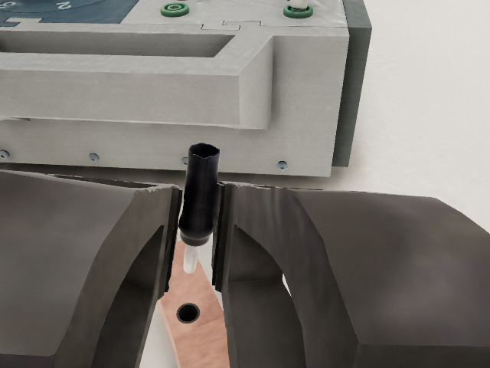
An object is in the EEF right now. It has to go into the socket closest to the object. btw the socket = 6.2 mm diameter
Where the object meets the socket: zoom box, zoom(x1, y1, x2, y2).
zoom(90, 150, 290, 350)
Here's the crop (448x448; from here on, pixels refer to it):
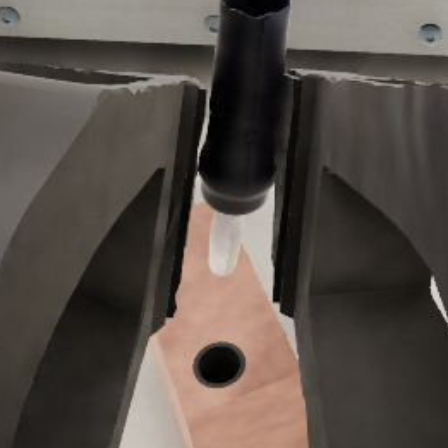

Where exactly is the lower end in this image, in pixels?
(221, 268)

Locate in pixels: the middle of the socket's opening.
(219, 364)

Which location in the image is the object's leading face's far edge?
(219, 257)

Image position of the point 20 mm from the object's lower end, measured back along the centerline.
(233, 160)

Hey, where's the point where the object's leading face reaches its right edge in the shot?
(235, 267)

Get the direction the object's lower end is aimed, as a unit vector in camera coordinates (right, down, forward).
[-0.15, 0.76, 0.64]

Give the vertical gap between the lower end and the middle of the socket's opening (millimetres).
21.3 mm

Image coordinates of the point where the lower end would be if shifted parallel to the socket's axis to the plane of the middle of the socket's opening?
(236, 362)

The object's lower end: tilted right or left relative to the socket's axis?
Left
